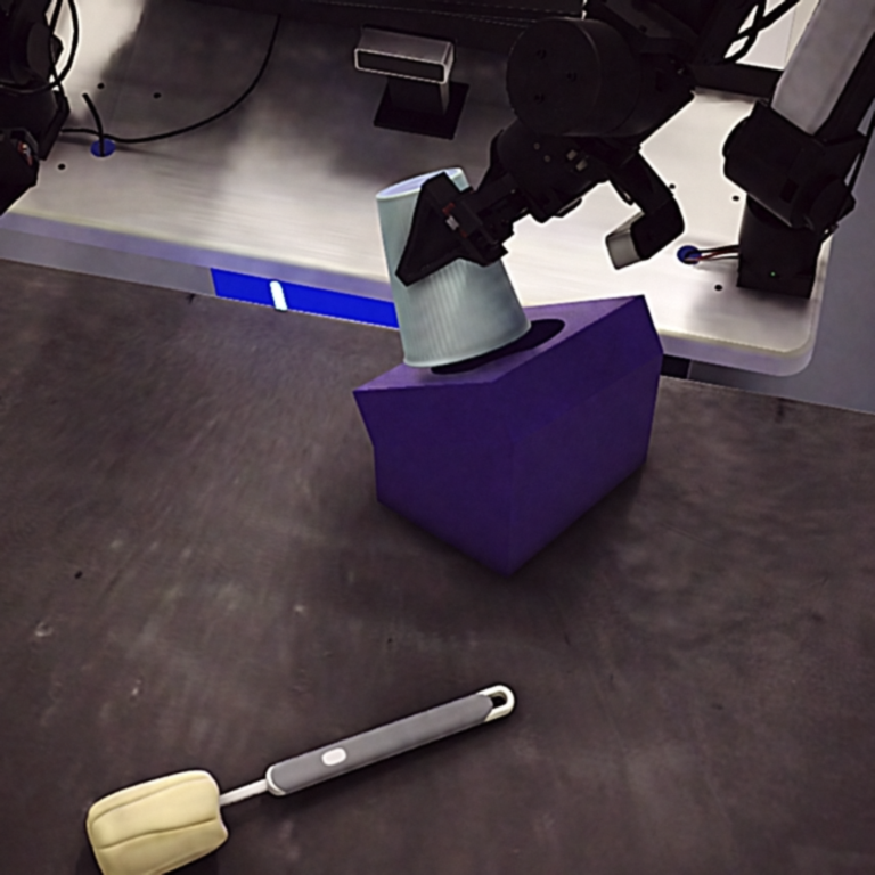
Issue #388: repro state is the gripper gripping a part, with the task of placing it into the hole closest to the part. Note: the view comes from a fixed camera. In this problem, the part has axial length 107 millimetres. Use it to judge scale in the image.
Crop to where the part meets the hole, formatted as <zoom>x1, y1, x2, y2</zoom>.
<zoom>370, 180, 660, 470</zoom>
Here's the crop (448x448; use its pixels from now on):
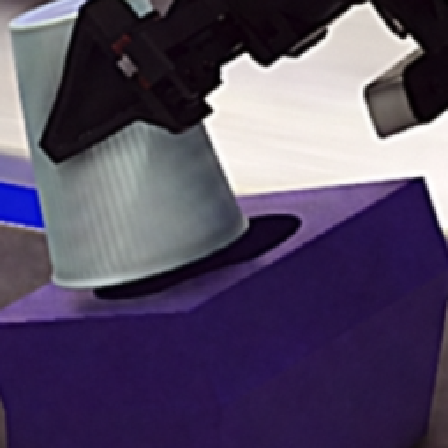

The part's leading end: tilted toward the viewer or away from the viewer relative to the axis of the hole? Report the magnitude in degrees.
1° away

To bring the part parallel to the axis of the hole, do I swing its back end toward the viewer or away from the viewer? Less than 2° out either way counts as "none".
none

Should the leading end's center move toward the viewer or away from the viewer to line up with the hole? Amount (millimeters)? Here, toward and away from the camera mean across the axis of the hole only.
Unclear from this view: somewhere between 6 mm toward and 9 mm away. I'd look again from closer, or from another side.

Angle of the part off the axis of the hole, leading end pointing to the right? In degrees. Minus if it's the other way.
-3

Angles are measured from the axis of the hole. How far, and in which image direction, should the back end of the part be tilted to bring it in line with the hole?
3° to the left

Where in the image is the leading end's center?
(152, 252)

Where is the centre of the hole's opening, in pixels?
(197, 255)

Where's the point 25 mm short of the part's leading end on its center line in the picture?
(134, 195)

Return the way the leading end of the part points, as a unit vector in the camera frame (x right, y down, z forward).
[0.29, 0.92, 0.27]

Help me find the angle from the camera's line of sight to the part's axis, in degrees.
77

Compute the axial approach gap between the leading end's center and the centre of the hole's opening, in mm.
8

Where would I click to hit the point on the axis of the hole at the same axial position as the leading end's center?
(191, 237)

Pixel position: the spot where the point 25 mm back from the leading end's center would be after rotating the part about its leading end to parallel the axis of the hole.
(131, 196)

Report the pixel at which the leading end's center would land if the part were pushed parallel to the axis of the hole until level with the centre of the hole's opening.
(158, 271)

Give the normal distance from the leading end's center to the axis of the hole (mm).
17
